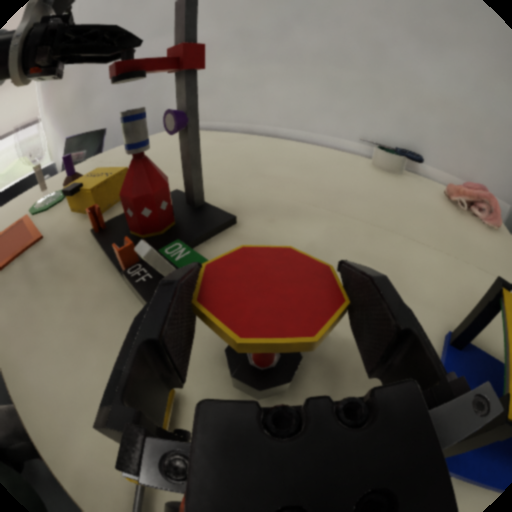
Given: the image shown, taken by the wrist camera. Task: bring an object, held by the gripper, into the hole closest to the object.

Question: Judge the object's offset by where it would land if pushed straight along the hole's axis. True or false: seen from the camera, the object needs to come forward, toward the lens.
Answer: False
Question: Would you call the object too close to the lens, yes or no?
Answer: Yes
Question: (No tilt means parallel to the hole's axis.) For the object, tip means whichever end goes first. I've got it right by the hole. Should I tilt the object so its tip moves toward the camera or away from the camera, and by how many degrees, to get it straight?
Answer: Tip away from the camera, 8°
